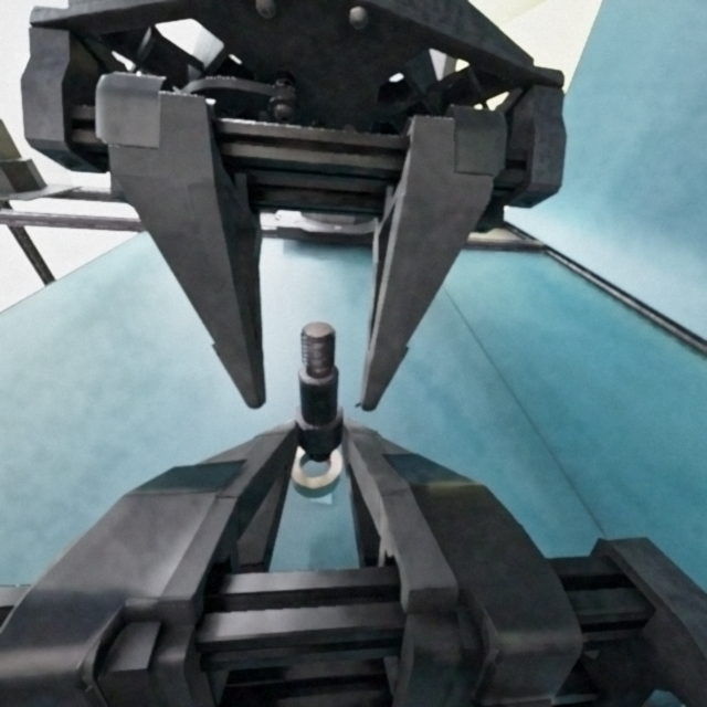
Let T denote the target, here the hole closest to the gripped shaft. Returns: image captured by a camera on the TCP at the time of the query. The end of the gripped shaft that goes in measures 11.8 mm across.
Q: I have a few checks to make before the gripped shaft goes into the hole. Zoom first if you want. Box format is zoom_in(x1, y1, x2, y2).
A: zoom_in(250, 370, 390, 510)
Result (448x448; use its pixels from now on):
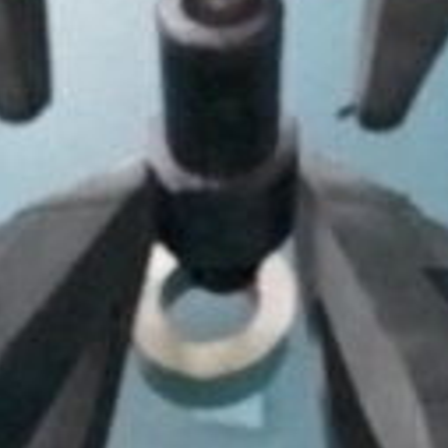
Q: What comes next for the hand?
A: Swing the gripped shaft's top 4 deg to the near side, pivoting on its bottom. Move the gripped shaft 1.8 mm left. Then guide it straight in.
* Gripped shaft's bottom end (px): (222, 265)
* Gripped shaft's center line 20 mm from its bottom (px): (221, 171)
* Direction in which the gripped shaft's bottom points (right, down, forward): [-0.06, 0.82, 0.57]
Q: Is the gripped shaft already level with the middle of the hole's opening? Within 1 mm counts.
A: No
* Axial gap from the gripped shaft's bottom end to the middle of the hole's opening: 7.5 mm
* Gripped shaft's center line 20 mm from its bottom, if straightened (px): (222, 179)
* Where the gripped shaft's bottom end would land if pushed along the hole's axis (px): (223, 293)
